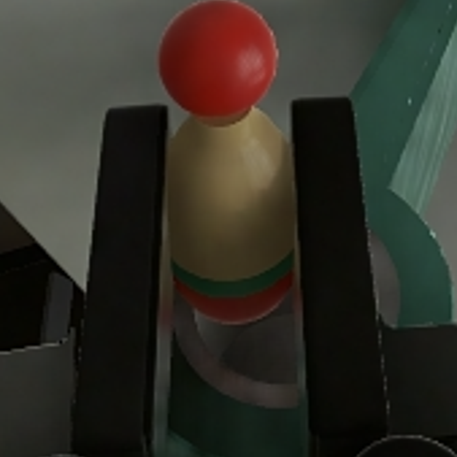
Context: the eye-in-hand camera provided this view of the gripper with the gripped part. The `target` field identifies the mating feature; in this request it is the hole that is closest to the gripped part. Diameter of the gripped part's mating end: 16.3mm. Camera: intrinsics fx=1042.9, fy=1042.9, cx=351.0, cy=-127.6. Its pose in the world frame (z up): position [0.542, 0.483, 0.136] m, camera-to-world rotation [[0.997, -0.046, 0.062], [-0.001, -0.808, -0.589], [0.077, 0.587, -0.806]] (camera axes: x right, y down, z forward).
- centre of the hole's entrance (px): [286, 293]
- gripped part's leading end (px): [238, 278]
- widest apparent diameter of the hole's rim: 186 px
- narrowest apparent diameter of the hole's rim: 167 px
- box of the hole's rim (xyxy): [194, 215, 378, 384]
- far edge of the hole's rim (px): [278, 215]
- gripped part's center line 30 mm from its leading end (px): [220, 95]
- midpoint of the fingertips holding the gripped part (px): [232, 151]
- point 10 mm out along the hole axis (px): [283, 243]
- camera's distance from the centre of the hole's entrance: 13.5 cm
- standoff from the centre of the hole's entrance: 4.8 mm
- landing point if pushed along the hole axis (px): [240, 302]
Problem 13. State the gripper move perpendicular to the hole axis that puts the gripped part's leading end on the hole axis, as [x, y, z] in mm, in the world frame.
[5.5, 0.0, -0.7]
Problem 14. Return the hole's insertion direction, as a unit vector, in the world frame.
[-0.01, -1.00, 0.00]
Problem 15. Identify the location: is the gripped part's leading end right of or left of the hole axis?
left
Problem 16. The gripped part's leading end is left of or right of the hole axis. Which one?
left
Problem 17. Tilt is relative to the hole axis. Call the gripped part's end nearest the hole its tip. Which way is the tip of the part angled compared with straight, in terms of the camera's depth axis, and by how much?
Toward the camera, 2.2°
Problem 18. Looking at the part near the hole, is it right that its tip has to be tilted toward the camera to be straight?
No
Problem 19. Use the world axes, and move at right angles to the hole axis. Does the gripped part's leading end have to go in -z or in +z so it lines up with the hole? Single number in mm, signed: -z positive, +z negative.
0.7
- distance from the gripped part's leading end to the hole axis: 5.5 mm
